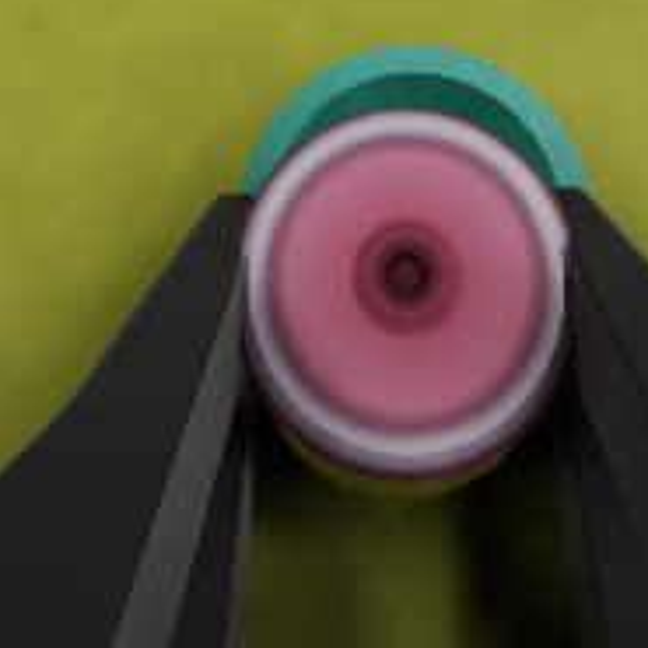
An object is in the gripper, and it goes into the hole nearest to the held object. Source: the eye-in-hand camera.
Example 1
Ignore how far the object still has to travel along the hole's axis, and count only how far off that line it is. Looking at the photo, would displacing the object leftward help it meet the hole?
No

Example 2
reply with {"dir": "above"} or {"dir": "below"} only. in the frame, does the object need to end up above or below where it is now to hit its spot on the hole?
{"dir": "above"}
